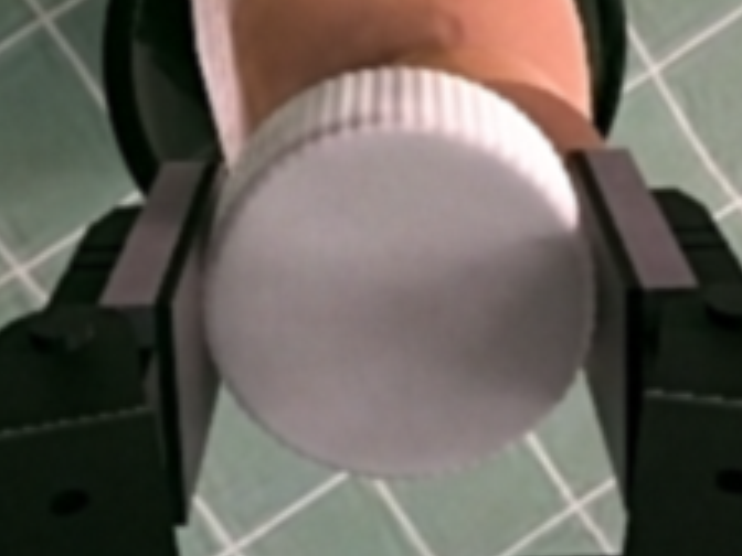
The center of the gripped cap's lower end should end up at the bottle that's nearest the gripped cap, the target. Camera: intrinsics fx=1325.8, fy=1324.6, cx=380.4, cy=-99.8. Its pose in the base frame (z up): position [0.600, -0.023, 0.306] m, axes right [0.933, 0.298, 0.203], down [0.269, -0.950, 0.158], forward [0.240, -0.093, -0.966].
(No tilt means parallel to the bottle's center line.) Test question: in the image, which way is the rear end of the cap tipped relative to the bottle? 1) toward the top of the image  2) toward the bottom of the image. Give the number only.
2
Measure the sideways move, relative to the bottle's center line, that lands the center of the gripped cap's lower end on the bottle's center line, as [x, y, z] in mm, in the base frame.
[11.7, 2.4, 0.0]
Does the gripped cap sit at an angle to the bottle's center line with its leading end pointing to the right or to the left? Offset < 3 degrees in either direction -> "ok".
Right
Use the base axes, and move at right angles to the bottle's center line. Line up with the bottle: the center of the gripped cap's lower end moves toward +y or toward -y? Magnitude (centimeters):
0.24 cm +y
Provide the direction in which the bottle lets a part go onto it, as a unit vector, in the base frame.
[0.00, 0.00, -1.00]
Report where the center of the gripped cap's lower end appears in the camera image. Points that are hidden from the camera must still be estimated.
(397, 239)
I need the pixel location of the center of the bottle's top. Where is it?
(483, 220)
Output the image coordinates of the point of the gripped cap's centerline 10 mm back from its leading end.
(398, 281)
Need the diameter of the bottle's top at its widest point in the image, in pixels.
294
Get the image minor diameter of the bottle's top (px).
264
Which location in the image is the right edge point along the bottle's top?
(622, 208)
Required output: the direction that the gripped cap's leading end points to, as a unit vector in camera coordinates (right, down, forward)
[0.00, -0.20, 0.98]
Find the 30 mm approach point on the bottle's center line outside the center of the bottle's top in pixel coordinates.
(569, 341)
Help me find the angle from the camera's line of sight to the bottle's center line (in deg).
28
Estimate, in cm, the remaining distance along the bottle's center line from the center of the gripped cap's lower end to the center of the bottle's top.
0.60 cm
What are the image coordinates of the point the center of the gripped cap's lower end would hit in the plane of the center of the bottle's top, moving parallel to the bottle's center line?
(386, 218)
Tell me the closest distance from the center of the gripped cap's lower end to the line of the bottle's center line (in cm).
1.19
